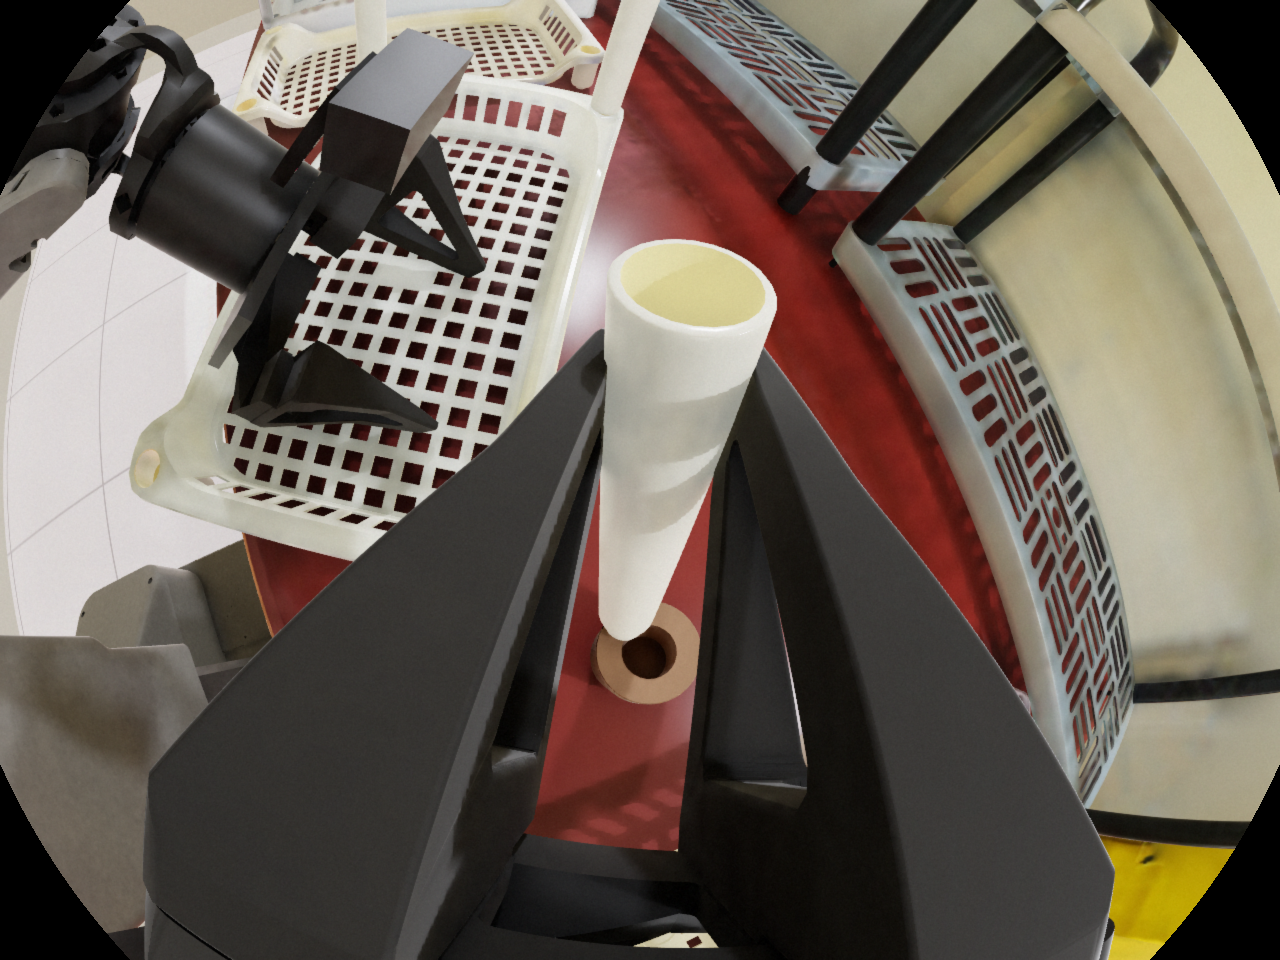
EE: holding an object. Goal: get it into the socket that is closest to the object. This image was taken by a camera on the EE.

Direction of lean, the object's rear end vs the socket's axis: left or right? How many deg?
1° right
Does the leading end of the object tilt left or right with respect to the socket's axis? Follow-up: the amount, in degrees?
1° left
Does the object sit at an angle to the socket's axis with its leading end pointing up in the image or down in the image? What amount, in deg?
6° down
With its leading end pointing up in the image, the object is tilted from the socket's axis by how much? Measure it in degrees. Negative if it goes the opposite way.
-6
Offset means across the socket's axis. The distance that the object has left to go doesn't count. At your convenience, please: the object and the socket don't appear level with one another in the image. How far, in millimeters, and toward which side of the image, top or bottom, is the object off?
Toward the top, 11 mm
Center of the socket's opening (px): (649, 651)
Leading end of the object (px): (624, 621)
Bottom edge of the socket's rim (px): (649, 679)
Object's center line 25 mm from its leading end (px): (628, 601)
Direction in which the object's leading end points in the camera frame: [-0.08, 0.53, 0.85]
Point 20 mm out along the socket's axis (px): (654, 645)
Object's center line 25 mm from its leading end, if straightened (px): (627, 608)
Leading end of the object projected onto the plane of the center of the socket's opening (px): (624, 622)
